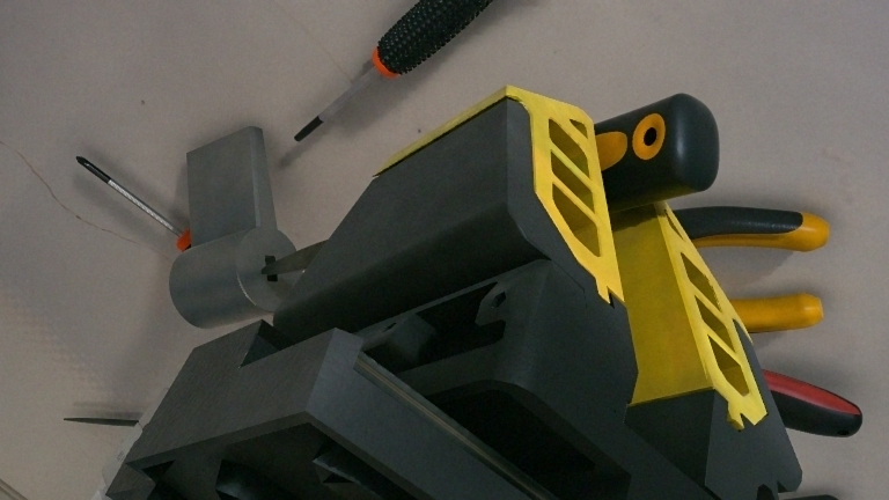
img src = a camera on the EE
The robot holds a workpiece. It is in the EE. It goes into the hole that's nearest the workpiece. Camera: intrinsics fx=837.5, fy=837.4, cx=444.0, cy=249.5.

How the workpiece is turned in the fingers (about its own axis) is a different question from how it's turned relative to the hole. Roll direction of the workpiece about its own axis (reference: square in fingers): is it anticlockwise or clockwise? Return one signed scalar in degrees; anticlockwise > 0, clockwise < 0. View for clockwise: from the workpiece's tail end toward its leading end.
24
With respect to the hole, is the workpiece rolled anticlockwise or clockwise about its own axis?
Clockwise
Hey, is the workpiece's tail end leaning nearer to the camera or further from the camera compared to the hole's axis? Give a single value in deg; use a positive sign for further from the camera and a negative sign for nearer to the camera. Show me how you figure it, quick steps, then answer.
If it were straight, the workpiece would be seen about 44° from end-on
It's seen about 29° from end-on
Its tail end leans 44 - 29 = 15° nearer to the camera, so its leading end points further from the camera
So: -15
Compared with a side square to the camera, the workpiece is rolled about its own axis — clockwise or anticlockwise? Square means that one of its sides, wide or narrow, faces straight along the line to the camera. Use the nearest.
Clockwise
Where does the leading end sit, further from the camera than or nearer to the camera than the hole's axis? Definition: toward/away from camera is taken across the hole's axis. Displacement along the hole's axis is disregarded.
Nearer
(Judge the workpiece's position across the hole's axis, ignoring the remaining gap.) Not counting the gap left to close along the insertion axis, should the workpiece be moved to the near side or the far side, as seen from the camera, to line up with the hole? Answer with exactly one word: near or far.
far
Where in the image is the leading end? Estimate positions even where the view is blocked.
(262, 271)
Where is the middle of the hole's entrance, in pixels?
(271, 268)
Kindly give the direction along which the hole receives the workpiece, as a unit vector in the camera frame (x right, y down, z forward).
[-0.80, 0.21, 0.56]
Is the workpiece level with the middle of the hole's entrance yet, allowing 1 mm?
Yes
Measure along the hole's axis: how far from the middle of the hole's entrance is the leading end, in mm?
0.3 mm
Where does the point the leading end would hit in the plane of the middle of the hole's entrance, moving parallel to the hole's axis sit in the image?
(261, 271)
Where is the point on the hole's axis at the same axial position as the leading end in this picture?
(271, 268)
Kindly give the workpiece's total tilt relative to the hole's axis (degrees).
15
